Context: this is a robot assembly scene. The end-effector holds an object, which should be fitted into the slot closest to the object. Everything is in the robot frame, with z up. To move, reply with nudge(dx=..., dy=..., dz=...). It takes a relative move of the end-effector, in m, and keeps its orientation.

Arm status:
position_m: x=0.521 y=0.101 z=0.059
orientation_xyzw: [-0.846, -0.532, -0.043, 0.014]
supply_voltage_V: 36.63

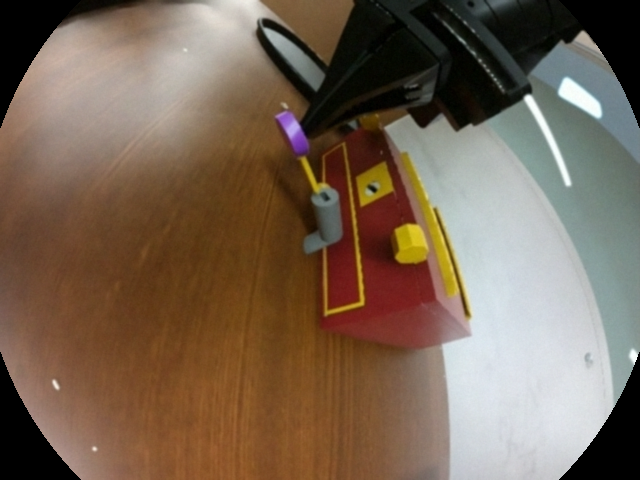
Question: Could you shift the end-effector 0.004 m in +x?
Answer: nudge(dx=0.004, dy=0.000, dz=0.000)
